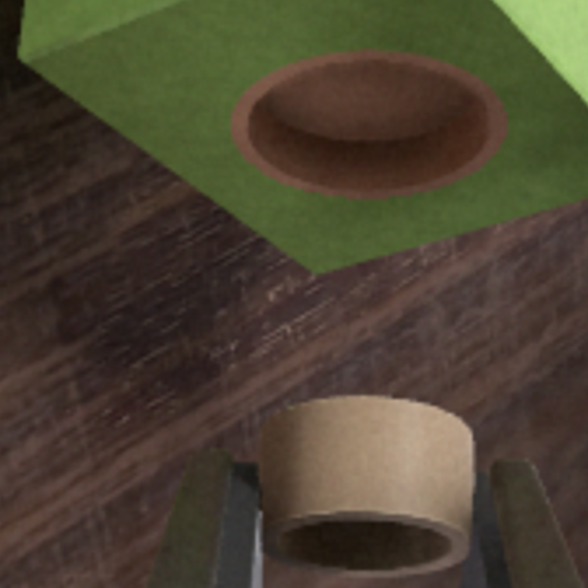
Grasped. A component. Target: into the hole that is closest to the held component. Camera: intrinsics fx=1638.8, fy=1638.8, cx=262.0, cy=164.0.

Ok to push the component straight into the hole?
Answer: Yes. It's lined up and straight, so slide it straight in.
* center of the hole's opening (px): [368, 129]
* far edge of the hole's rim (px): [368, 190]
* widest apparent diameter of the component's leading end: 213 px
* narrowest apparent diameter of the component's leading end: 74 px
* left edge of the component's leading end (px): [259, 433]
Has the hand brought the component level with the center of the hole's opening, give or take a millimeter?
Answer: no
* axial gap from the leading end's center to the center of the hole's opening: 33.8 mm
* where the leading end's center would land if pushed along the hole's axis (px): [363, 137]
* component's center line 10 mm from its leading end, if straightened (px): [366, 535]
